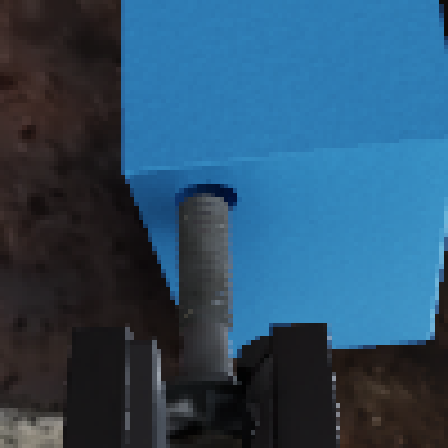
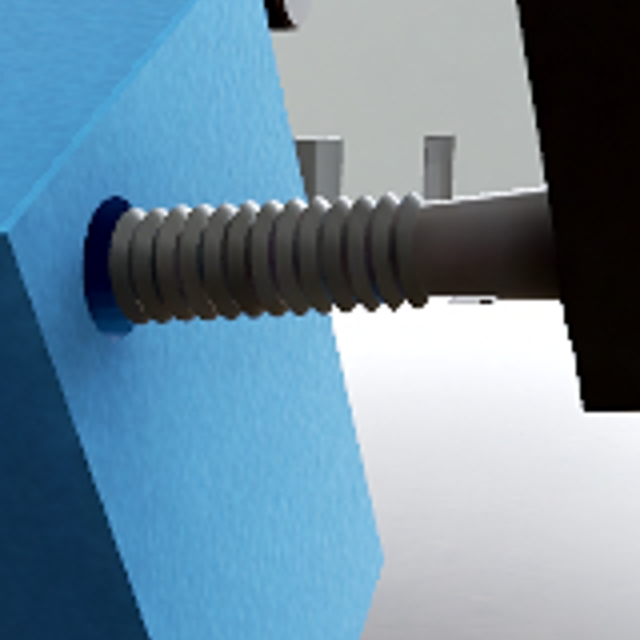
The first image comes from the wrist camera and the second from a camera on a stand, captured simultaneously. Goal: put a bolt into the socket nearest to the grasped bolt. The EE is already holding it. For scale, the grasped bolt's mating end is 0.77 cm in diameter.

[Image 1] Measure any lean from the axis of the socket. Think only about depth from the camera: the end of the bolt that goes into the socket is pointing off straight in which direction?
Away from the camera
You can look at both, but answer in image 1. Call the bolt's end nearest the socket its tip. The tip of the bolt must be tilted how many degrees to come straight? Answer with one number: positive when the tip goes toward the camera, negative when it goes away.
+4°
